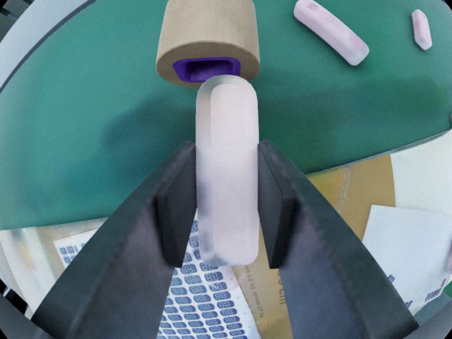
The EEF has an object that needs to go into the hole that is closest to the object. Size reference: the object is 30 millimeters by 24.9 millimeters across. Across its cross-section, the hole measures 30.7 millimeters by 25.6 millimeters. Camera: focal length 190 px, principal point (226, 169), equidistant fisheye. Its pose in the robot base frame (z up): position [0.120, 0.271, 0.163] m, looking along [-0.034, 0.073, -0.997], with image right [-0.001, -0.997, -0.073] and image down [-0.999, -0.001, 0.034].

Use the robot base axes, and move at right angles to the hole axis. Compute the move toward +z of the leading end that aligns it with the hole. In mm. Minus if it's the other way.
-6.6
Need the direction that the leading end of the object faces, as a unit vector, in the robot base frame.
[1.00, 0.01, -0.01]
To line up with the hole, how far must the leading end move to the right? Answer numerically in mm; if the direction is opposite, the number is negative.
-10.3
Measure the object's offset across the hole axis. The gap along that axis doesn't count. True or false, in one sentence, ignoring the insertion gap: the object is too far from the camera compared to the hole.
False, it is not too far from the camera.
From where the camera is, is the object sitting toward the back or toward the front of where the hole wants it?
front
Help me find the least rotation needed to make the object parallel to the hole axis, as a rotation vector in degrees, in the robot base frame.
[0, 0, -1]
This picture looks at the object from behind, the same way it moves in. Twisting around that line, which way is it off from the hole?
Clockwise.
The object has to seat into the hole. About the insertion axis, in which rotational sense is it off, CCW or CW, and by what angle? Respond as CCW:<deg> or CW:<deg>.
CW:4
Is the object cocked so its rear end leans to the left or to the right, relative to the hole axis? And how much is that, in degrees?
Right, 1°
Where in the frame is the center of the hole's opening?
(207, 71)
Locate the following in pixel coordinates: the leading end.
(226, 80)
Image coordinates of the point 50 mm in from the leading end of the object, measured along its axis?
(227, 174)
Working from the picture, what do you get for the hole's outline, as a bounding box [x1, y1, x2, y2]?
[179, 60, 234, 80]
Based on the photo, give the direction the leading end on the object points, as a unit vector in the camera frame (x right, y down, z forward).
[-0.01, -1.00, -0.03]
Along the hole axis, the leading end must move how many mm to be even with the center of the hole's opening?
10.1 mm
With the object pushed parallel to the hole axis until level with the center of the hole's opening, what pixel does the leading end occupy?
(225, 64)
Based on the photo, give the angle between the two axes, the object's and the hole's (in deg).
1°
